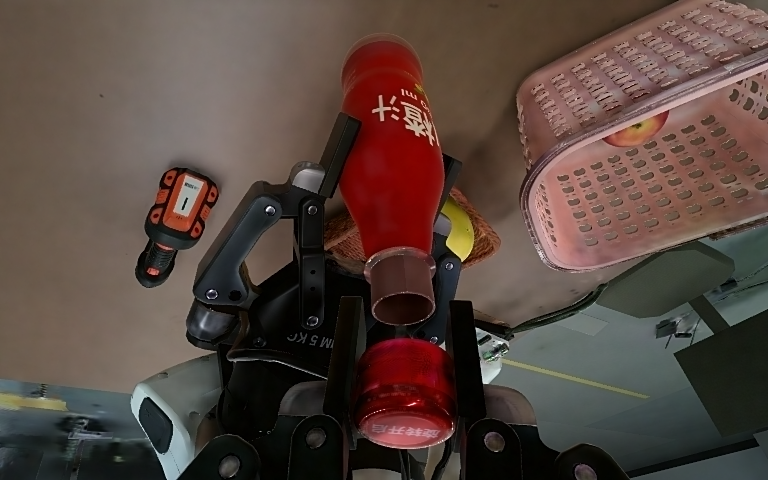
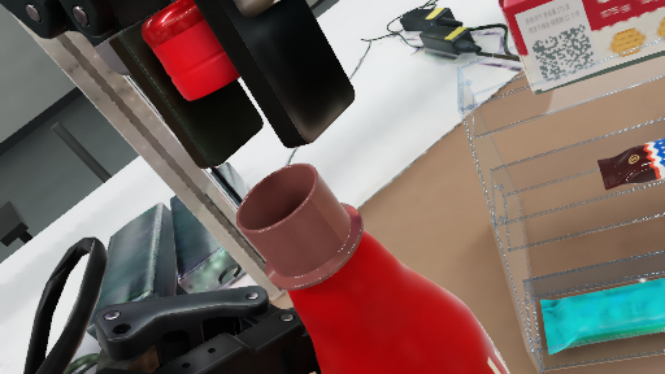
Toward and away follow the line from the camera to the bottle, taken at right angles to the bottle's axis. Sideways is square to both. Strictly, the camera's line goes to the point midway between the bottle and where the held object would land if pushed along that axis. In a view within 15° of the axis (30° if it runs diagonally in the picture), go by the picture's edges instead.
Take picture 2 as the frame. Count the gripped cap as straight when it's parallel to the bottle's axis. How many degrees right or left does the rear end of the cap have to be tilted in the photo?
3° left.
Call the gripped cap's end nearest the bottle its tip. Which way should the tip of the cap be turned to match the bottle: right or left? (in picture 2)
Right
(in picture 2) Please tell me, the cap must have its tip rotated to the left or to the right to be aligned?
To the right.
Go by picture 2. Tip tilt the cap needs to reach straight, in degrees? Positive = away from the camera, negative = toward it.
+9°
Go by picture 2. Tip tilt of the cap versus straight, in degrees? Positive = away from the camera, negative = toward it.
-9°
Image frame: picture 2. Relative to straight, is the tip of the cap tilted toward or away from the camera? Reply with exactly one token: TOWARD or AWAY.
TOWARD
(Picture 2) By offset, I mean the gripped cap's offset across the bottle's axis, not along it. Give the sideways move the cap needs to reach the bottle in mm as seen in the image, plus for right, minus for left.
-10.7 mm
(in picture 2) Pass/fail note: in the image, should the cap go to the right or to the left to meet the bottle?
To the left
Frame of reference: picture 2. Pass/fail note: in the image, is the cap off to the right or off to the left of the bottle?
Off to the right
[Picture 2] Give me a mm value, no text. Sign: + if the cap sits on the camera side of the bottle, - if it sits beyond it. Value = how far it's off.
-10.6
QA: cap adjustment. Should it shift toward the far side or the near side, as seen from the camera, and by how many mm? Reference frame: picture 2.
Near side, 10.6 mm
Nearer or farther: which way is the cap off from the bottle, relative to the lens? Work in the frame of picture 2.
Farther
